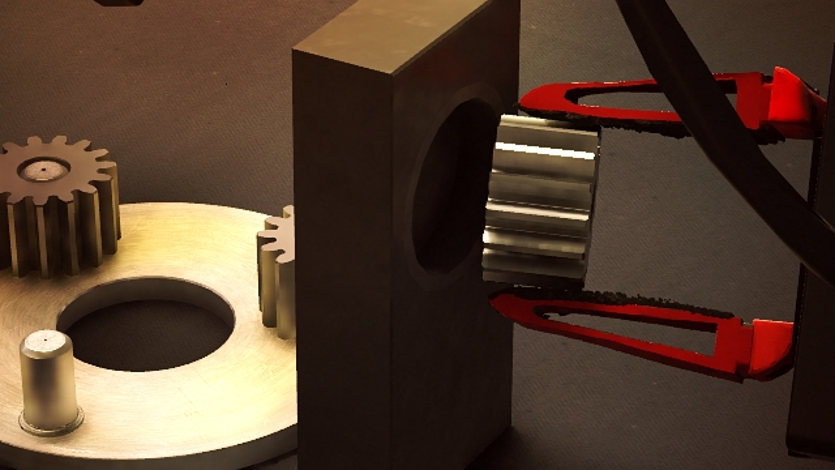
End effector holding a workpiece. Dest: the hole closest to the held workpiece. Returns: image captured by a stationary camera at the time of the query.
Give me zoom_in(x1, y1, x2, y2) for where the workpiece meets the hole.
zoom_in(280, 0, 630, 350)
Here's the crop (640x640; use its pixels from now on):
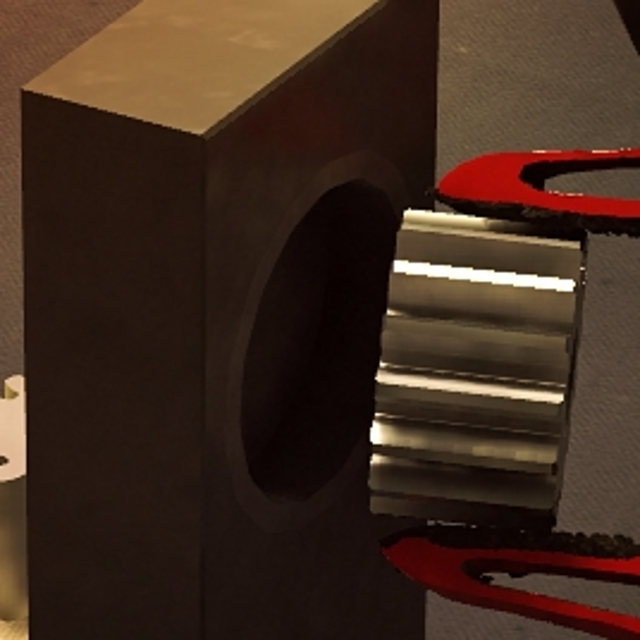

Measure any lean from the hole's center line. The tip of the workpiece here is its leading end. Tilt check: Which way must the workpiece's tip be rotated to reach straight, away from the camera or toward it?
The tip must be rotated 21° away from the camera.

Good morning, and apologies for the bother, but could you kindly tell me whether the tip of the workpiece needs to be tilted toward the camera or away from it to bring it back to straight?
Away

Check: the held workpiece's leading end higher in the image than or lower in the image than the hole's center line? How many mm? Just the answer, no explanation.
0 mm

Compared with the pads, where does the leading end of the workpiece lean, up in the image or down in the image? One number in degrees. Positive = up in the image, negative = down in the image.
-1
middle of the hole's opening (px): (324, 342)
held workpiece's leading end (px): (388, 361)
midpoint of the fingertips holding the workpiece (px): (434, 366)
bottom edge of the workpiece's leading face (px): (370, 513)
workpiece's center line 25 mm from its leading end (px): (568, 381)
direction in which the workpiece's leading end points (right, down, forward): [-0.99, -0.11, 0.09]
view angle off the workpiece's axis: 86 deg
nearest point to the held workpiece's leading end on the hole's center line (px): (390, 360)
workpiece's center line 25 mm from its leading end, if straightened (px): (549, 405)
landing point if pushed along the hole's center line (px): (321, 343)
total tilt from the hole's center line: 22 deg
